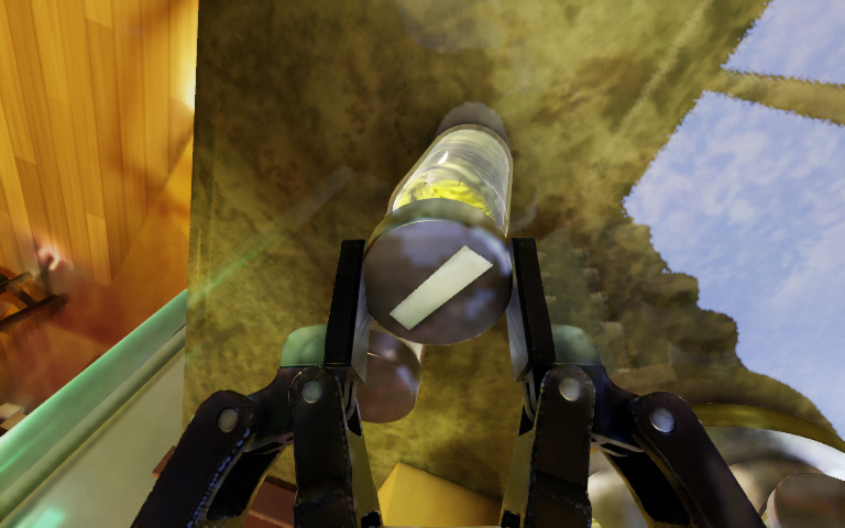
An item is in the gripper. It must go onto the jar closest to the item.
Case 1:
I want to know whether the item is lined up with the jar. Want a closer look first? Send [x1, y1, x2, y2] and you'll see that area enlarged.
[310, 130, 530, 350]
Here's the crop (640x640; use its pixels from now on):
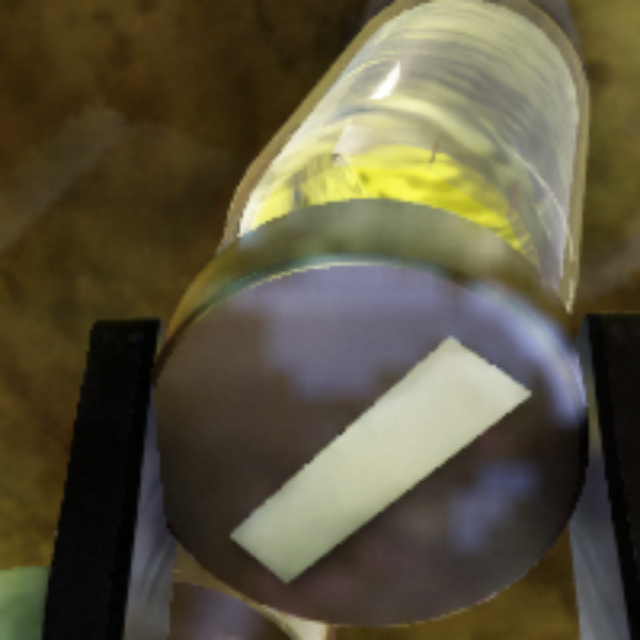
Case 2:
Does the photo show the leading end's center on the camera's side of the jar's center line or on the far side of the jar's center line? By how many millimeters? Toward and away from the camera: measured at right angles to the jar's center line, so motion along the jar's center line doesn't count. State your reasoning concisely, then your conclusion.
Leading end at x=370, y=394, jar at x=378, y=324
Gap along the axis ≈ 5.0 mm
Pushed straight on, it lands at x=376, y=371
Its miss has a component of 45.9 px away from the camera
Scale that way ≈ 7.85 px/mm
Offset = 45.9 / 7.85 = 5.8 mm
Answer: far side, 5.8 mm
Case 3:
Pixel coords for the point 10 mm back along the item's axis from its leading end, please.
x=366, y=445
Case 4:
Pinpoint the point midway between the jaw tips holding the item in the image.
x=364, y=344
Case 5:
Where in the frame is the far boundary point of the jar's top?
x=338, y=465
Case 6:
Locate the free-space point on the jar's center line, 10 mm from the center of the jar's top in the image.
x=365, y=368
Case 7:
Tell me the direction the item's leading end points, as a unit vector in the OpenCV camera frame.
[0.07, -0.51, 0.86]
